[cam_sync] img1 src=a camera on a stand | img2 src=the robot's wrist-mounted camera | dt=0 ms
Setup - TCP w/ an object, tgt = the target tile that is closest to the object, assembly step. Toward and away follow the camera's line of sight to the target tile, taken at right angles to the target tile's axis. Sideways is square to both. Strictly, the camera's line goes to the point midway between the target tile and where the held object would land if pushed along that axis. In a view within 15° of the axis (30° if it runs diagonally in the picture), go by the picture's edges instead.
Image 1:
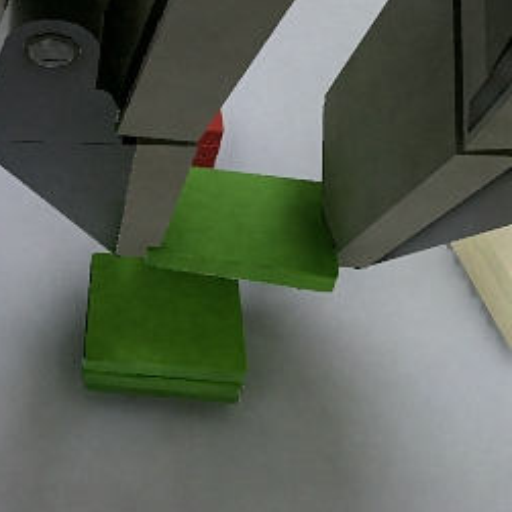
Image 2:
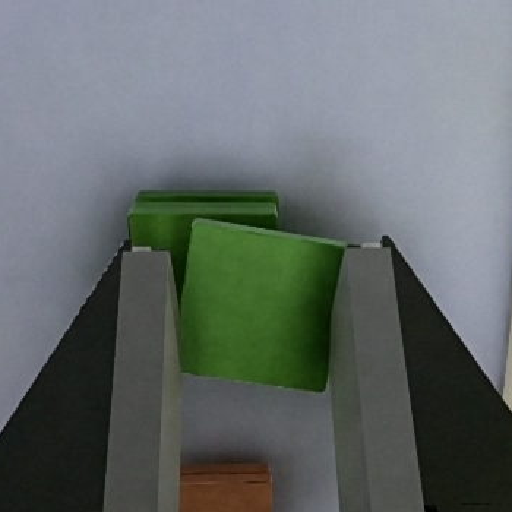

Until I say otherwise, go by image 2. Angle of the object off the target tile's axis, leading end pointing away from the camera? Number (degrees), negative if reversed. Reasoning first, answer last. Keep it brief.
If it were straight, the object would be seen about 30° from end-on
It's seen about 24° from end-on
Its rear end leans 30 - 24 = 6° nearer to the camera, so its leading end points further from the camera
Final answer: 6
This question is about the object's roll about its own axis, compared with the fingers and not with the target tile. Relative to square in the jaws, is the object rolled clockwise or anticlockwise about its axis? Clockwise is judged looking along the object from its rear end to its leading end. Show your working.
Across its leading end, its midline runs from (182, 293) to (339, 317)
Square in the fingers, that would run from (181, 306) to (341, 304)
So it's rolled about 10° clockwise
Final answer: Clockwise
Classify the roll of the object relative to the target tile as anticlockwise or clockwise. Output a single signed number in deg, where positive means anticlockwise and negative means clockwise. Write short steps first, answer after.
Across its leading end, its midline runs from (182, 293) to (339, 317)
Matched to the target tile, that would run from (181, 305) to (341, 305)
So it's rolled about 9° clockwise
Final answer: -9
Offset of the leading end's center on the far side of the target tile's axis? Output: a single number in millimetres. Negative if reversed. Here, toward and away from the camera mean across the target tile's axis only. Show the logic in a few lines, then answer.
Image 2: leading end at (261, 305), target tile at (204, 280)
Image 1: leading end at (241, 230), target tile at (164, 306)
Let g be the gap along the axis, d the offset away from image 2's camera, and s the offset to the right in image 2
s ≈ 9.7 mm
In image 2 it looks 3.5 mm out along the axis: 0.47 g + 0.88 d - 0.07 s = 3.5
In image 1 it looks 13.5 mm out along the axis: 0.7 g - 0.7 d + 0.11 s = 13.5
Solving: g = 14.7 mm, d = -3.1 mm
Final answer: -3.1
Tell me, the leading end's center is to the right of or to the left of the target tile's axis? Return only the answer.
Right
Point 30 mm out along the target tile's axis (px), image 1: (195, 153)
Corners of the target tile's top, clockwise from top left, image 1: (91, 250), (237, 259), (250, 373), (81, 359)
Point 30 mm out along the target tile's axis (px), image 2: (199, 377)
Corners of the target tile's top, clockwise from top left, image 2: (125, 213), (278, 213), (275, 340), (137, 342)
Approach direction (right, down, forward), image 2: [-0.04, -0.52, 0.85]
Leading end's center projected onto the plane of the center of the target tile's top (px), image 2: (258, 264)
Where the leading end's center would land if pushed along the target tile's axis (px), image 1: (221, 297)
